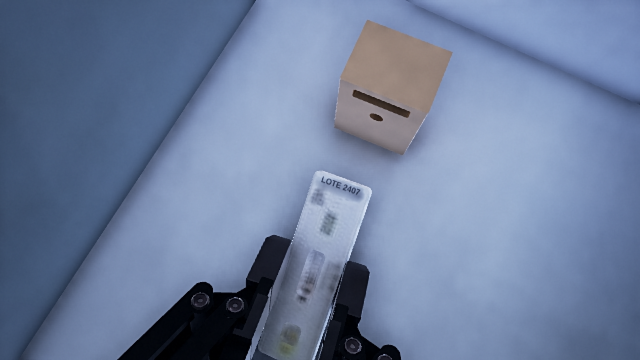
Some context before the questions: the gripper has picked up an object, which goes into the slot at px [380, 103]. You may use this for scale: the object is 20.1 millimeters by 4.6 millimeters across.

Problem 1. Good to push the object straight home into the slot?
No. Tilt the object's rear end 5° left and 22° to the near side, pivoting on its leading end. Twist it 10° clockwise, as seen from its rear end. Shift the object 1.2 mm right and 5.1 mm to the near side. Then guide it straight in.
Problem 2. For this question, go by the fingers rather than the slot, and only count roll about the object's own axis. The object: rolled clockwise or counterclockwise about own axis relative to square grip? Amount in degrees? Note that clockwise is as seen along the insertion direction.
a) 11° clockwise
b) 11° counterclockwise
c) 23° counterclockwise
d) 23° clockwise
b
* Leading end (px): [344, 178]
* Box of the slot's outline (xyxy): [352, 89, 410, 118]
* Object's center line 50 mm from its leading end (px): [298, 314]
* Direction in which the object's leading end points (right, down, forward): [0.31, -0.94, -0.11]
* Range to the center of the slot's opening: 15.9 cm
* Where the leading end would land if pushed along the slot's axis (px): [375, 108]
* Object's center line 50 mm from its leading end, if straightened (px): [281, 322]
